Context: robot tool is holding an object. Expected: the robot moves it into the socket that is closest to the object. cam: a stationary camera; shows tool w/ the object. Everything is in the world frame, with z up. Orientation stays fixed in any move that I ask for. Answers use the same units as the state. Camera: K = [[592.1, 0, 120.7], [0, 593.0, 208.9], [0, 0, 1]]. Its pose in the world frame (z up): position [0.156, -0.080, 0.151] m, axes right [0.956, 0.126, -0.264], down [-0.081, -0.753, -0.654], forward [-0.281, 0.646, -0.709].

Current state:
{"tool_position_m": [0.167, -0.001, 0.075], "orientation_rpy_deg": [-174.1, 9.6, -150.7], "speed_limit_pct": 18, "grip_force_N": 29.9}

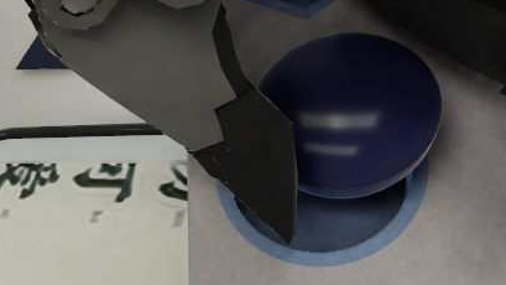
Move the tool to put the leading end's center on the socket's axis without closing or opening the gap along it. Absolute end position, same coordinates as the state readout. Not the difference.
[0.162, -0.006, 0.073]

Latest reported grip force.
29.9 N
